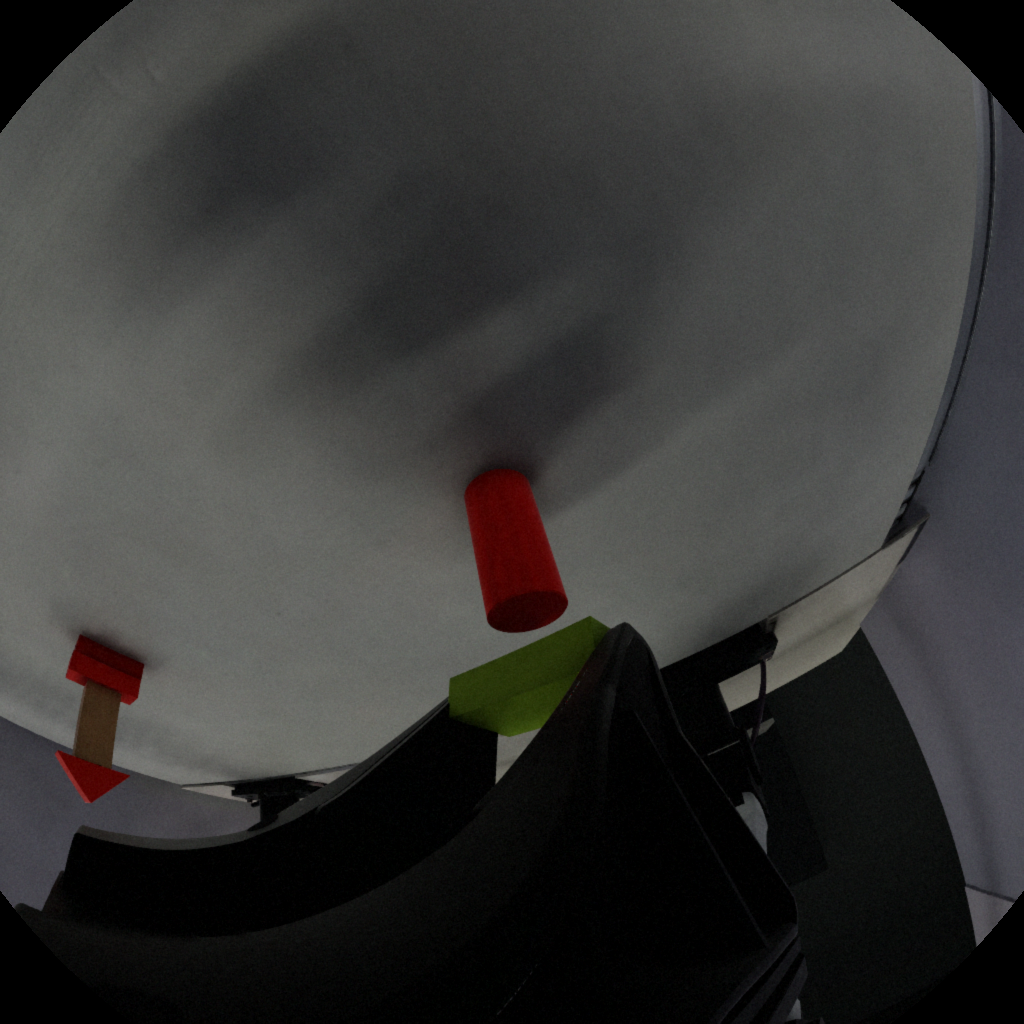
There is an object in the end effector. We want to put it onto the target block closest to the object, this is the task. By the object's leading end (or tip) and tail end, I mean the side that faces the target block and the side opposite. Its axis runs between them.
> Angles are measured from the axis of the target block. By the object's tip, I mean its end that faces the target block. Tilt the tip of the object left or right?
Left
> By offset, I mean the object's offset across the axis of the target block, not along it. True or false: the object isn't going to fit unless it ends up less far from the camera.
True
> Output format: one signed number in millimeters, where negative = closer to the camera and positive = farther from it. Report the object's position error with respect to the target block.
2
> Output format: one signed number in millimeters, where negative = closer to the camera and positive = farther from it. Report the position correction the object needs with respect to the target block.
-2
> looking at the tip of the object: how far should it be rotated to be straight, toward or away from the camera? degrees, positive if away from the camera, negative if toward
-5.2°
